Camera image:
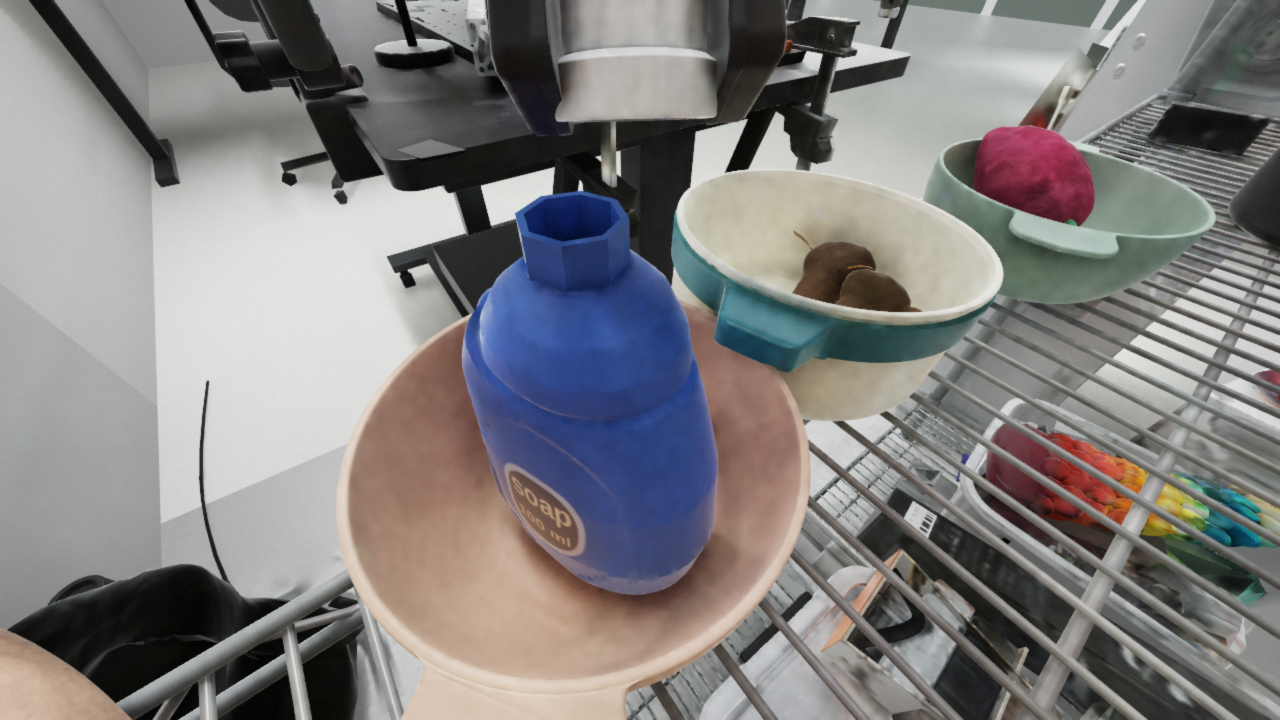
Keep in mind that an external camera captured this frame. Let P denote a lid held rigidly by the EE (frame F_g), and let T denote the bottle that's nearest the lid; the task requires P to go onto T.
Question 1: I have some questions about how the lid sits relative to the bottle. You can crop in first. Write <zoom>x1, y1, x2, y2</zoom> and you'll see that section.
<zoom>430, 0, 790, 360</zoom>
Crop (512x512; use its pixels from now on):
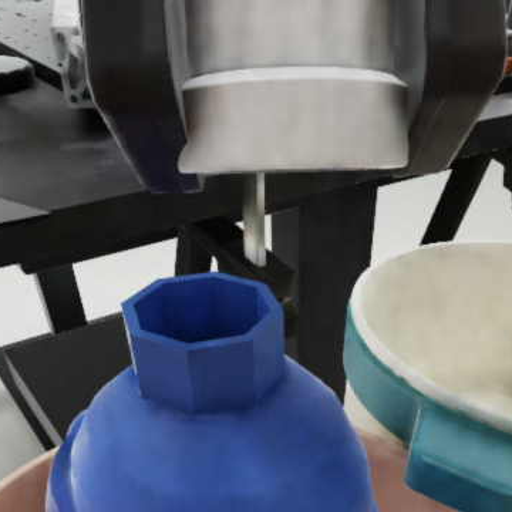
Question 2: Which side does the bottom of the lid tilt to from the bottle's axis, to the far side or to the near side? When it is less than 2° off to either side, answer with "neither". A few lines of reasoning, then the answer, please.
If it were straight, the lid would be seen about 73° from end-on
It's seen about 91° from end-on
Its top leans 91 - 73 = 18° to the far side, so its bottom points to the near side
Answer: Near side
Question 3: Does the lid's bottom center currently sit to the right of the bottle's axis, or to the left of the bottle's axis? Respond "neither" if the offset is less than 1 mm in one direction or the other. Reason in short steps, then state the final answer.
Bottom at [292, 170], bottle at [202, 306]
Gap along the axis ≈ 14.0 mm
Pushed straight on, it lands at [292, 294]
Its miss has a component of 90.8 px right
Scale that way ≈ 8.2 px/mm
Offset = 90.8 / 8.2 = 11.1 mm
Answer: Right
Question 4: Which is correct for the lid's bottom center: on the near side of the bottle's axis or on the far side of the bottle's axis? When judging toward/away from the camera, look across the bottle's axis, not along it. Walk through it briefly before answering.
Bottom at [292, 170], bottle at [202, 306]
Gap along the axis ≈ 14.0 mm
Pushed straight on, it lands at [292, 294]
Its miss has a component of 9.4 px to the far side
Scale that way ≈ 3.92 px/mm
Offset = 9.4 / 3.92 = 2.4 mm
Answer: Far side
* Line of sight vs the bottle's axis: 63°
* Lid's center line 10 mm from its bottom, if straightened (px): [293, 56]
